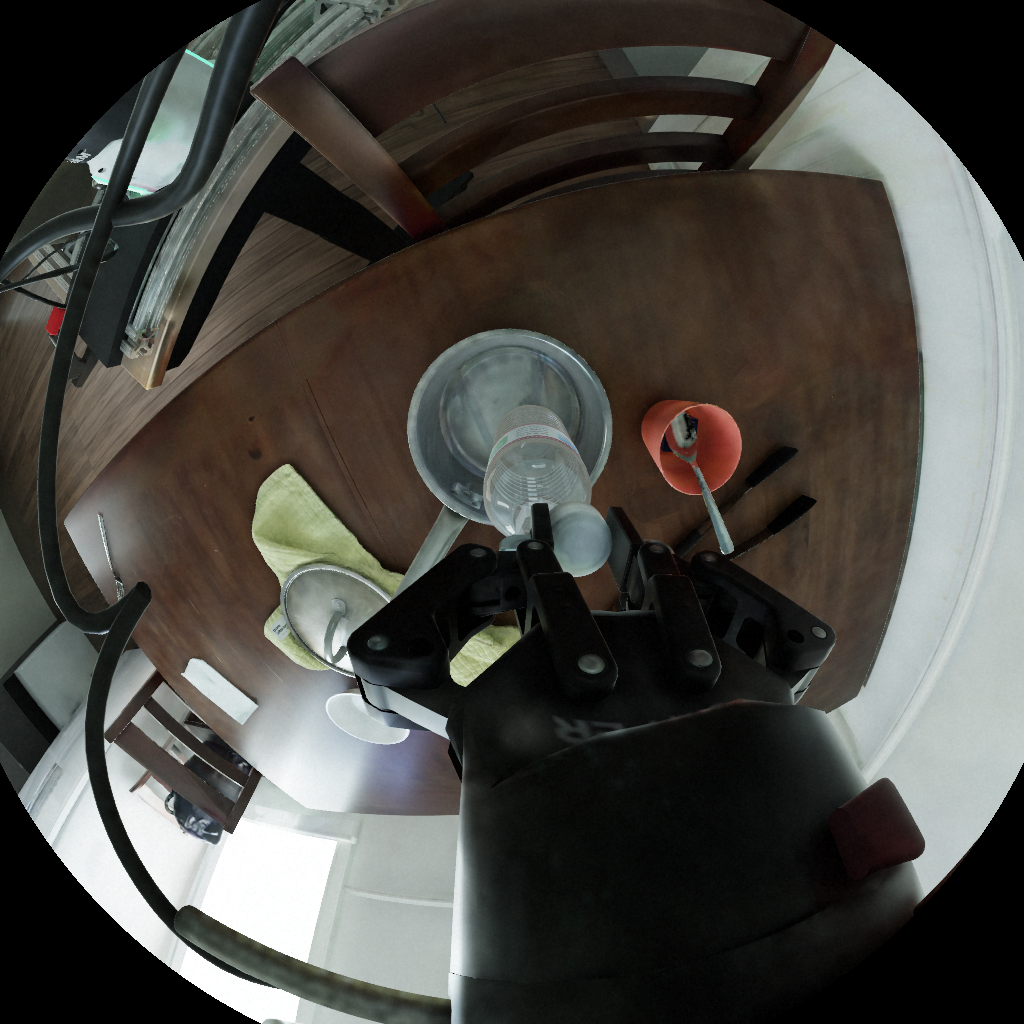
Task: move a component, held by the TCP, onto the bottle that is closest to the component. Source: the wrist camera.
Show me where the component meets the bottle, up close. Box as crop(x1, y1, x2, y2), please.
crop(470, 400, 680, 610)
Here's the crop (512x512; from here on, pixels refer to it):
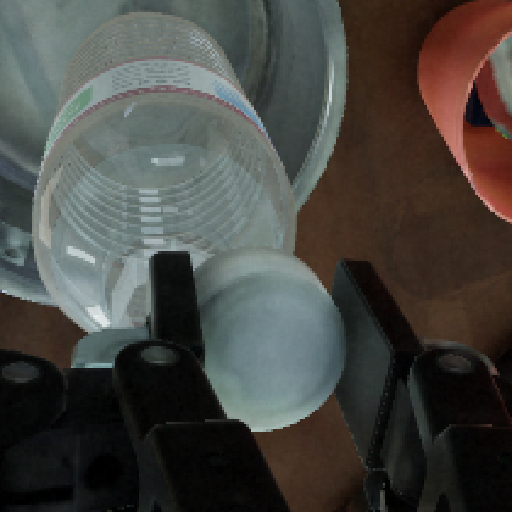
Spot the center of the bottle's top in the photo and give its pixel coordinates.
[174, 323]
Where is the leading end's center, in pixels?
[250, 322]
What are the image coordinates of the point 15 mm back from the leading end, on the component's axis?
[263, 352]
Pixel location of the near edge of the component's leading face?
[236, 246]
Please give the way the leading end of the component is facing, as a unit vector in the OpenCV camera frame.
[-0.01, -0.29, 0.96]
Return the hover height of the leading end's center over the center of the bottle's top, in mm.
9.4 mm
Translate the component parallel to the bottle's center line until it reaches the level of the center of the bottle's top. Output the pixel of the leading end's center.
[244, 299]
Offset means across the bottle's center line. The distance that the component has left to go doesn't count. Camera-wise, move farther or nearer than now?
Farther
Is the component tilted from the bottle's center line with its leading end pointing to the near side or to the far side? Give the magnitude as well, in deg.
far side, 7 deg
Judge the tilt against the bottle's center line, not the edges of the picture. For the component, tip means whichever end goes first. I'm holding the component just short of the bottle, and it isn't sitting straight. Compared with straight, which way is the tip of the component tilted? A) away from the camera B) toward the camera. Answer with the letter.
A
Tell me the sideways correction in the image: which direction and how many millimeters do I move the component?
Left, 14.2 mm
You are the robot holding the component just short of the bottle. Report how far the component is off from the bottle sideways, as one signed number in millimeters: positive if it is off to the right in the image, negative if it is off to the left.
+14.2 mm
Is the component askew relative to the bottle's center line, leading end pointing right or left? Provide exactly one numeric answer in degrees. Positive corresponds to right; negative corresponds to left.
-3
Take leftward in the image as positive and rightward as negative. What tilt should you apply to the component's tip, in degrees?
-3°
